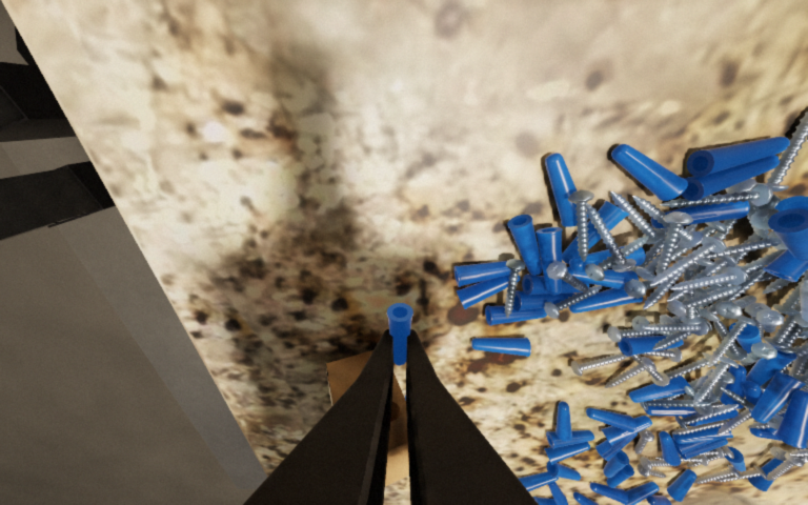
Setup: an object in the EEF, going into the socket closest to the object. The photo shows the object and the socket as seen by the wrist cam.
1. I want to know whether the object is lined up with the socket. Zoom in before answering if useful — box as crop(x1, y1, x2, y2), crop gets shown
crop(310, 270, 490, 450)
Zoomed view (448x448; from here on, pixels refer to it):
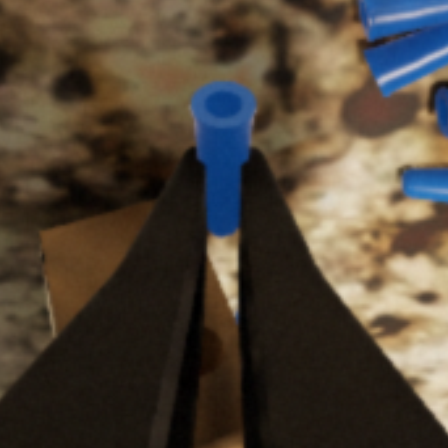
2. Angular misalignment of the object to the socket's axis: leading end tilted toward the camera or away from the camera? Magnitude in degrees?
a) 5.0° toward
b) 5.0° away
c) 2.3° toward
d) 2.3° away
b
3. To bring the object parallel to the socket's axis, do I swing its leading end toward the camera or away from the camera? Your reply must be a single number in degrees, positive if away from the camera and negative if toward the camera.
-5.0
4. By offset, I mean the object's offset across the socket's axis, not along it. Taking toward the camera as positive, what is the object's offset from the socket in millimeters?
-6.8 mm
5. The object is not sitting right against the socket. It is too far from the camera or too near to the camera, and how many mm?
Too far from the camera, by 6.8 mm.
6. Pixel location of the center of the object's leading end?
[222, 226]
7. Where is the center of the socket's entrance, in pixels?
[198, 350]
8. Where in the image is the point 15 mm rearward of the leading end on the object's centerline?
[223, 165]
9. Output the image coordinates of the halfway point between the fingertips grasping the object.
[223, 175]
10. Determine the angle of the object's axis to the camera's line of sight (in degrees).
35.6°
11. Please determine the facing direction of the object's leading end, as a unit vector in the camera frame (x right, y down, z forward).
[-0.01, 0.84, 0.54]
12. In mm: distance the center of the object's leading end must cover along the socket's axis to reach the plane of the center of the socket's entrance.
22.3 mm
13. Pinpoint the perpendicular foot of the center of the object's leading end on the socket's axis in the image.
[199, 262]
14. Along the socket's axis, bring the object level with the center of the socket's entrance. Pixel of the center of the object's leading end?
[220, 313]
